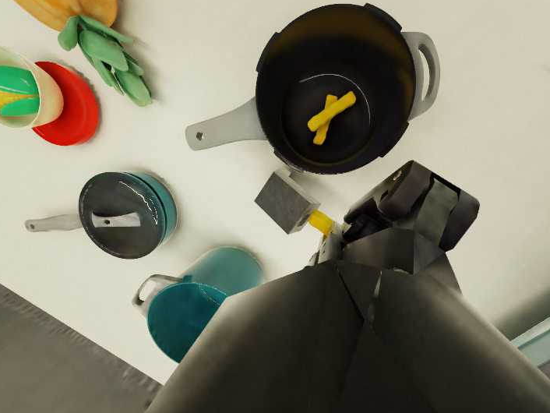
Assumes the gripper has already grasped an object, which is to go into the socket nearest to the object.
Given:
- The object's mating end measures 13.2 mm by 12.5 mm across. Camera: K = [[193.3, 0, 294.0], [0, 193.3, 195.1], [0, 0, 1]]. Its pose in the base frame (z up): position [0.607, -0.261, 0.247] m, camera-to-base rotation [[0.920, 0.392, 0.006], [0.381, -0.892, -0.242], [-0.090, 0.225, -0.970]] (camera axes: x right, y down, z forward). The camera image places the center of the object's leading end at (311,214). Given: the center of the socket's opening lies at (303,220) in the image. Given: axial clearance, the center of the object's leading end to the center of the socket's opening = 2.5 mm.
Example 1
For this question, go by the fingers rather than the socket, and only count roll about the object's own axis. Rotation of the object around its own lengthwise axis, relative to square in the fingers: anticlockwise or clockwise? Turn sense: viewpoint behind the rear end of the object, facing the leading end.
Anticlockwise
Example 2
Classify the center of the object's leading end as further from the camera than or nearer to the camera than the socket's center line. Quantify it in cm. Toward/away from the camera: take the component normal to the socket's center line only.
Unclear from this view: somewhere between 1.7 cm nearer and 0.1 cm nearer. I'd look again from closer, or from another side.
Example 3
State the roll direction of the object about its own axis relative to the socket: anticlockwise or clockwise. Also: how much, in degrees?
Unclear from this view: somewhere between 17° anticlockwise and 49° anticlockwise. I'd look again from closer, or from another side.
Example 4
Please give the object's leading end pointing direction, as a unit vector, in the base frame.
[-0.93, 0.17, -0.32]
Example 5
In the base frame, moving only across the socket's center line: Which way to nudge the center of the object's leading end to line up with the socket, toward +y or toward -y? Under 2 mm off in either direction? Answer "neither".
-y
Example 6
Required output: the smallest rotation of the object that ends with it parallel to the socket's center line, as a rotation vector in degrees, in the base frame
[-1, -6, -1]
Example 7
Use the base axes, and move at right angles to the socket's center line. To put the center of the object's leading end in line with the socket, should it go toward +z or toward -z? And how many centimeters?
Can't tell exactly from this view: probably between 0.5 cm -z and 0.6 cm +z. A closer look or another angle would help.
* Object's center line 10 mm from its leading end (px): (319,221)
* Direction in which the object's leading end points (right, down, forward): [-0.76, -0.59, 0.27]
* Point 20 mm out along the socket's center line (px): (320,234)
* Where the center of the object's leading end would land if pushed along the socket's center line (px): (309,212)
